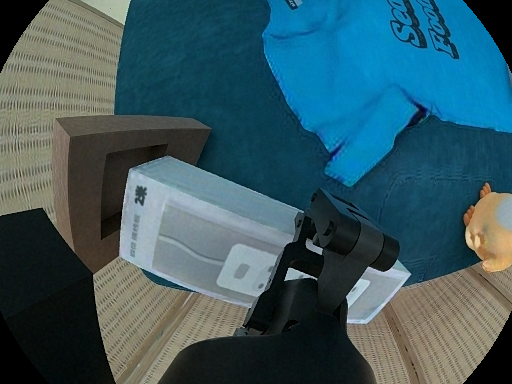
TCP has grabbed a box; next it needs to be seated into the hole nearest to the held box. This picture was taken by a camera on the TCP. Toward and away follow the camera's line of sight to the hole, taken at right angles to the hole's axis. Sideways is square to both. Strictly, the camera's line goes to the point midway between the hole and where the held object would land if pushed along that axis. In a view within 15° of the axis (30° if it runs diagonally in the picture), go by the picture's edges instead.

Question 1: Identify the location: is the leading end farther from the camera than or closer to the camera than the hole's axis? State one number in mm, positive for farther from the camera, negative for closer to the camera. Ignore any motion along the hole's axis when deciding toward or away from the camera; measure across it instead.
4.6
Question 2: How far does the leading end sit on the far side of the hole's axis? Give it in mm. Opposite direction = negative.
4.6
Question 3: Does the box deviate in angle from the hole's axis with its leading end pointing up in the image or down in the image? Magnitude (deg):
12.9° down
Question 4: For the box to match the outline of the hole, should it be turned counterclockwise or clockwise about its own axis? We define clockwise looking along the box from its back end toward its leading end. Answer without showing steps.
Counterclockwise
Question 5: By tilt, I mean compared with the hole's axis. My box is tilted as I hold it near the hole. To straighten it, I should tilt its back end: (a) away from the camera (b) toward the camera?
b
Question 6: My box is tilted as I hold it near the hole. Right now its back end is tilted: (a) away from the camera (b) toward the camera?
a
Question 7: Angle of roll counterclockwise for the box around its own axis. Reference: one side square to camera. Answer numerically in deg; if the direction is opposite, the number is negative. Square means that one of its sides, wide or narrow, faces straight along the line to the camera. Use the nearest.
32.2
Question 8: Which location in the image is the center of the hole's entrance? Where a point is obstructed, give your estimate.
(131, 190)
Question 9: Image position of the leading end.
(141, 203)
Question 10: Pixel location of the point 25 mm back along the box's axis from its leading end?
(165, 214)
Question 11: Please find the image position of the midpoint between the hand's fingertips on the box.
(284, 262)
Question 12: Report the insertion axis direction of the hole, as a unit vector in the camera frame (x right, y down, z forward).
[-0.85, -0.53, 0.06]
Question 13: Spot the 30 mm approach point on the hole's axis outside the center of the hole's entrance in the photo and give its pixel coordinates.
(155, 210)
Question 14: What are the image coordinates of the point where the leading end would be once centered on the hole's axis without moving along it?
(141, 198)
